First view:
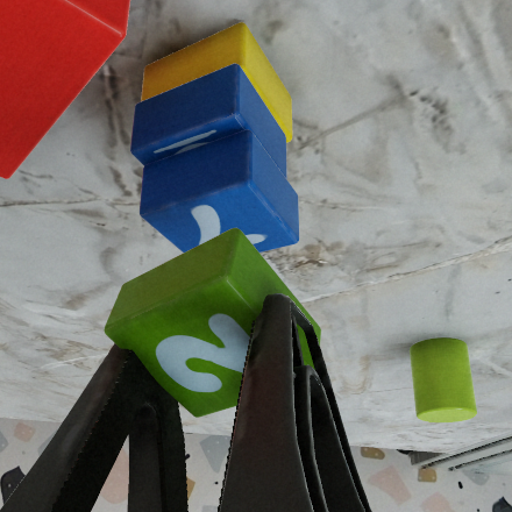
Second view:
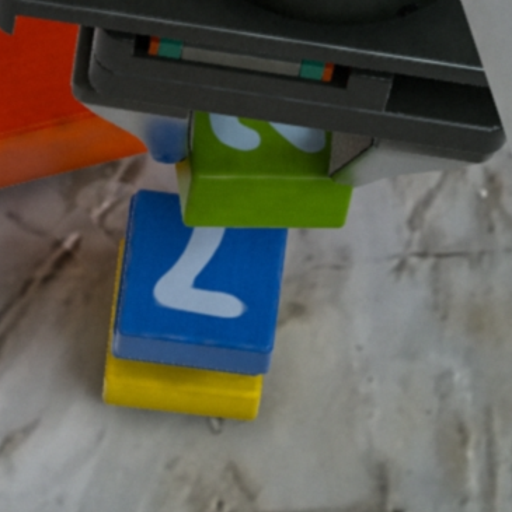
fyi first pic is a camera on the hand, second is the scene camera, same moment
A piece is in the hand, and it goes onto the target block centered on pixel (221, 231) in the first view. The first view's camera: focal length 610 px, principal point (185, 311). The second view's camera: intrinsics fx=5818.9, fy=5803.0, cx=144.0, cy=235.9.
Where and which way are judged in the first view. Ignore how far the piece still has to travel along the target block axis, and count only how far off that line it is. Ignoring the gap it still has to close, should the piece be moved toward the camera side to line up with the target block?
No

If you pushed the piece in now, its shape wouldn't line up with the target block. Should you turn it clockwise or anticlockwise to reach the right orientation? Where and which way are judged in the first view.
Turn it clockwise.

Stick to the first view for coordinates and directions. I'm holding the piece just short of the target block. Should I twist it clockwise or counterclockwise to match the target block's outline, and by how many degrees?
Clockwise, 10 degrees.

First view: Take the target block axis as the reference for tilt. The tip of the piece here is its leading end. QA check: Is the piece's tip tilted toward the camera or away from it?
The tip is tilted 22° away from the camera.

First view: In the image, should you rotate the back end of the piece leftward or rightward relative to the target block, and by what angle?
Rightward, 9°

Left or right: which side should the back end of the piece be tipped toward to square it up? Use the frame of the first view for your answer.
Right

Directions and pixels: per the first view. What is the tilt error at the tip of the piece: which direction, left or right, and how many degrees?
Right, 9°

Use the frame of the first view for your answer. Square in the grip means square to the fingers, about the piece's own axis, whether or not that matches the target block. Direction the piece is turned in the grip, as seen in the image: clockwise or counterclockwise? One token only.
counterclockwise

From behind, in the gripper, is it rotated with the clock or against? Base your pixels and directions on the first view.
against

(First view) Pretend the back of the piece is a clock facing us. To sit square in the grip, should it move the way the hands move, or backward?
It should move the way the hands move, 11°.
